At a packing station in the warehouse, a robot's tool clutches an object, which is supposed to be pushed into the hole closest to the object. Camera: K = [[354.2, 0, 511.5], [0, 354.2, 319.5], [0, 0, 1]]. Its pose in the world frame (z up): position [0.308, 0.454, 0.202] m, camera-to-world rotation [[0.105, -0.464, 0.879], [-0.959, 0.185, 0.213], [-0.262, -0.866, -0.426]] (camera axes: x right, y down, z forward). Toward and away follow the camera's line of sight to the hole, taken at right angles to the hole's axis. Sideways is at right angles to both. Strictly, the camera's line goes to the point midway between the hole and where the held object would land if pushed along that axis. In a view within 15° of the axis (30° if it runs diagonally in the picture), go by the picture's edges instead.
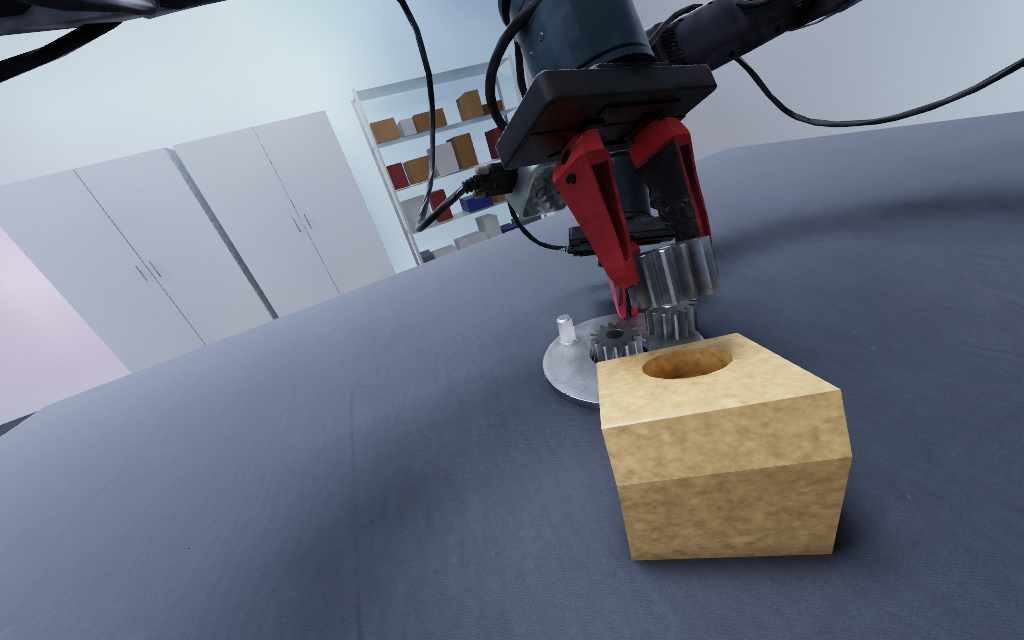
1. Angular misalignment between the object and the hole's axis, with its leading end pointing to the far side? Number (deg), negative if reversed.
0
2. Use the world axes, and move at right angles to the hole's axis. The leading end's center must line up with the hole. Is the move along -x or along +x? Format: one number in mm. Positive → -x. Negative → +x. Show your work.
Move right ≈ -2.3 mm, along [-0.18, -0.98, 0.12]
Move to the far side ≈ 1.2 mm, along [0.94, -0.20, -0.28]
x: -2.3 × -0.18 + 1.2 × 0.94 = 1.5 mm
Final answer: -1.5
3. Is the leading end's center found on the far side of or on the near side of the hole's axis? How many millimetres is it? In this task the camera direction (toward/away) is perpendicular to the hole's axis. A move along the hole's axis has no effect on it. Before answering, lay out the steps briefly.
Leading end at [674, 296], hole at [684, 362]
Gap along the axis ≈ 35.8 mm
Pushed straight in, it lands at [689, 362]
Its miss has a component of 0.8 px to the near side
Scale that way ≈ 0.66 px/mm
Offset = 0.8 / 0.66 = 1.2 mm
Final answer: 1.2 mm to the near side
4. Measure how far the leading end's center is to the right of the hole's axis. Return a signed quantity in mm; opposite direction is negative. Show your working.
Leading end at [674, 296], hole at [684, 362]
Gap along the axis ≈ 35.8 mm
Pushed straight in, it lands at [689, 362]
Its miss has a component of 4.8 px right
Scale that way ≈ 2.1 px/mm
Offset = 4.8 / 2.1 = 2.3 mm
Final answer: 2.3
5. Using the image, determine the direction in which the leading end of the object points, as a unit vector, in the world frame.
[-0.31, -0.08, -0.95]
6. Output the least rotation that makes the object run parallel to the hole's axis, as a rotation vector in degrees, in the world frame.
[1, 0, 0]
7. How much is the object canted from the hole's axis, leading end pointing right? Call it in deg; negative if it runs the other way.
1
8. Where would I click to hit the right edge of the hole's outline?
[732, 355]
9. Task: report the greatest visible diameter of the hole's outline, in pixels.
91
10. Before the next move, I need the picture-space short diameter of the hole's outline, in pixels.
29
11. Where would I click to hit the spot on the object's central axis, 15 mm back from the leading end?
[667, 268]
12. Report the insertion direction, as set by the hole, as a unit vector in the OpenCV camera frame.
[0.28, 0.95, 0.13]
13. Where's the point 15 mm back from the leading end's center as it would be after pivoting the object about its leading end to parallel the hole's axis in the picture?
[667, 268]
